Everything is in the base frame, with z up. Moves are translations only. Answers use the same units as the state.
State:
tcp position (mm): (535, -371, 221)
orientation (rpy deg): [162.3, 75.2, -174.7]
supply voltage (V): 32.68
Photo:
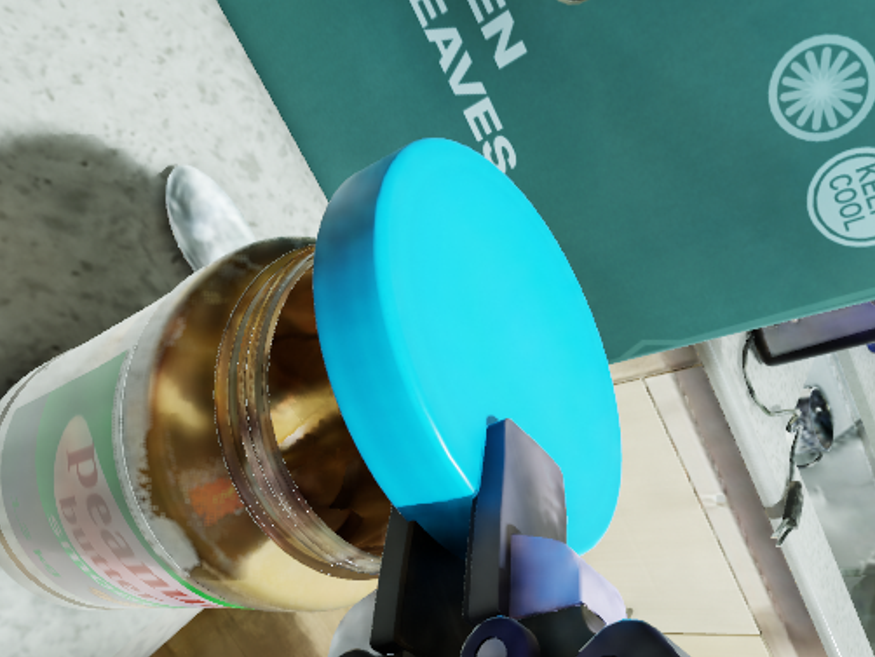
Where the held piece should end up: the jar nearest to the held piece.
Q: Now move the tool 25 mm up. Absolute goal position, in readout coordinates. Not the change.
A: (535, -371, 246)
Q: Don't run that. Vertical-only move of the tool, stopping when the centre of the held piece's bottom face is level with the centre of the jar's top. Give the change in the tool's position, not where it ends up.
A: (0, 0, -29)
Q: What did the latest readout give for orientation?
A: [162.3, 75.2, -174.7]
